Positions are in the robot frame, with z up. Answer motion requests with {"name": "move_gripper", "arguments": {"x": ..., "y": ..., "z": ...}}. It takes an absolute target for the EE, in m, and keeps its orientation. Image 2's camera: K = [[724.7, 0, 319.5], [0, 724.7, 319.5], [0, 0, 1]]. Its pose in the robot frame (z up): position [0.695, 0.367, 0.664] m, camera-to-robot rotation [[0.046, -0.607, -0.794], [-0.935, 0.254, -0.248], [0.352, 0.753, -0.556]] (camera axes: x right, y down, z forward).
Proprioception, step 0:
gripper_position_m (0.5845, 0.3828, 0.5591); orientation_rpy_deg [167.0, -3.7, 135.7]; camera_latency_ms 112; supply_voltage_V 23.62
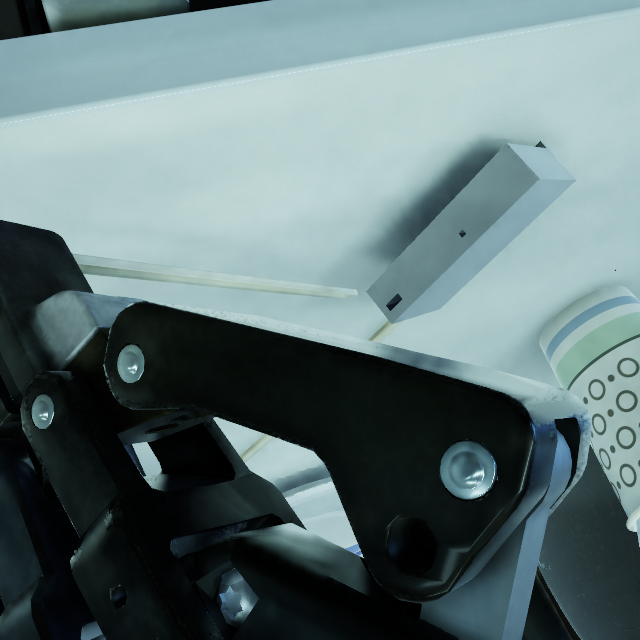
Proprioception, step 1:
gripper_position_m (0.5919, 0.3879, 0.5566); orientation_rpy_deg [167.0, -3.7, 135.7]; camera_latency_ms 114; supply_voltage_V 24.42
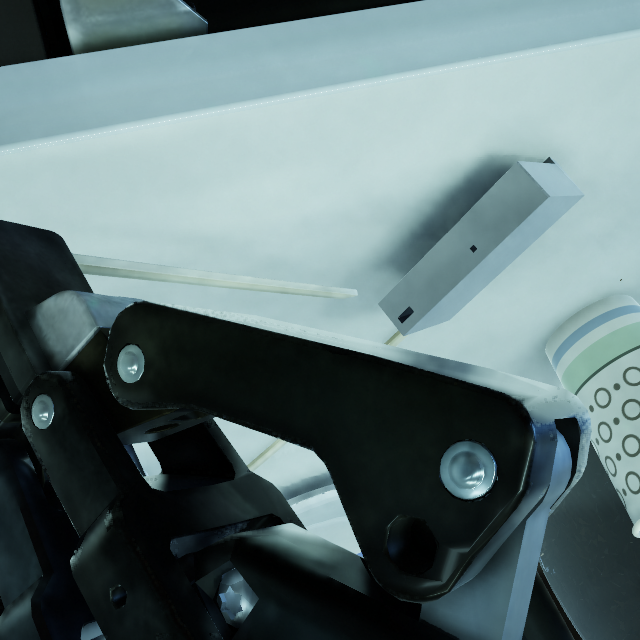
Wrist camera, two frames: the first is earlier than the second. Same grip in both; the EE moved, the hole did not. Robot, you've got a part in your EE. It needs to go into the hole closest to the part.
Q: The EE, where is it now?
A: (0.5919, 0.3879, 0.5566)
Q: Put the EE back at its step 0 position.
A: {"name": "move_gripper", "arguments": {"x": 0.5845, "y": 0.3828, "z": 0.5591}}
